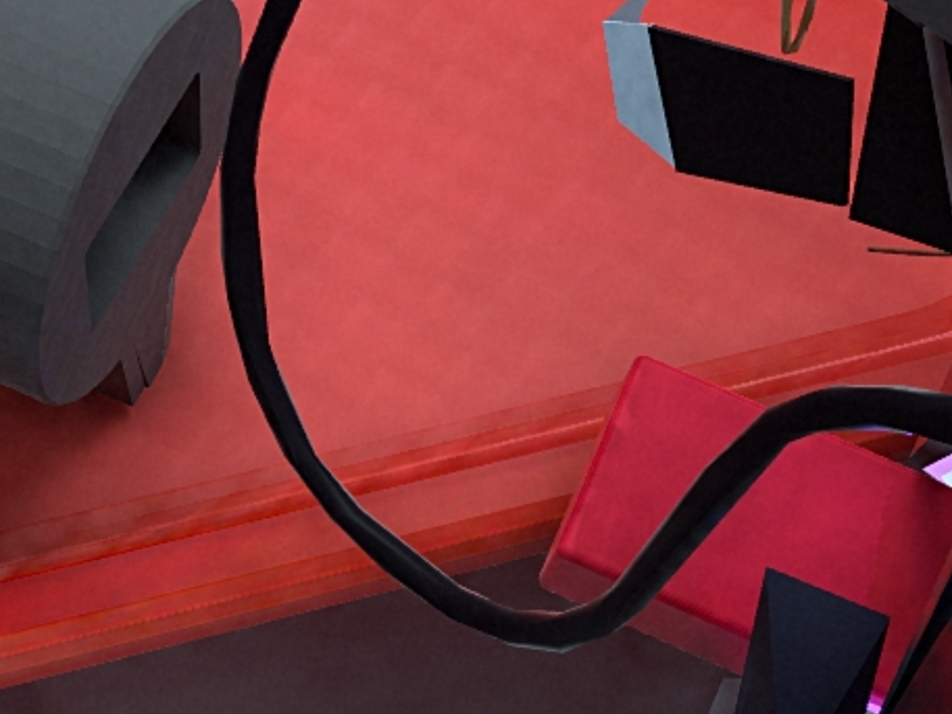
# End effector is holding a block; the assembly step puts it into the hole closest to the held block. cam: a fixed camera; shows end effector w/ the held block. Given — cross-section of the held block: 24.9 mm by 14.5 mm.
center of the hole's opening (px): (145, 201)
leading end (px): (586, 468)
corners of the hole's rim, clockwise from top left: (199, 67), (201, 153), (91, 334), (83, 254)
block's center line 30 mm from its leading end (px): (844, 581)
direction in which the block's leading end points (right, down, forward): [-0.91, -0.39, 0.11]
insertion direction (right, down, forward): [-0.90, -0.37, 0.22]
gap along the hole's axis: 56.8 mm
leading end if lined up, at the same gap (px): (614, 396)
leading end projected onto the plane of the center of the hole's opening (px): (123, 271)
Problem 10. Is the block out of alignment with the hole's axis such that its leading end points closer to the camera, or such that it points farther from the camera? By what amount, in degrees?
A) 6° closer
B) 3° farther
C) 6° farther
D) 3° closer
A
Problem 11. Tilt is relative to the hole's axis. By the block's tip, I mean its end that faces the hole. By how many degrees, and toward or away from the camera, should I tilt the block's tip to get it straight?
6 degrees, away from the camera.
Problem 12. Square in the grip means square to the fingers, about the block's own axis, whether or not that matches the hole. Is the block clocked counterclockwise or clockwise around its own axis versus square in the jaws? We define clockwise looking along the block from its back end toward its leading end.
clockwise
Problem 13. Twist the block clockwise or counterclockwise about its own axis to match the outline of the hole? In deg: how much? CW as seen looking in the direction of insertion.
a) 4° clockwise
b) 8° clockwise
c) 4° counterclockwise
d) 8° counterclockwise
b
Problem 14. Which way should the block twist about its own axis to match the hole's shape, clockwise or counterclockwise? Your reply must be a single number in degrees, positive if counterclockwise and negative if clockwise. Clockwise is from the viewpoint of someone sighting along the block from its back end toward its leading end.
-8
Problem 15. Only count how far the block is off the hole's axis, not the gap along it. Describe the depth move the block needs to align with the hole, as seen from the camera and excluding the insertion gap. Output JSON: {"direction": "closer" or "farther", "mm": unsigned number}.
{"direction": "closer", "mm": 2.8}
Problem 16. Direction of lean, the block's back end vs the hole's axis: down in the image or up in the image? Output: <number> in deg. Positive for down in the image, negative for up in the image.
1
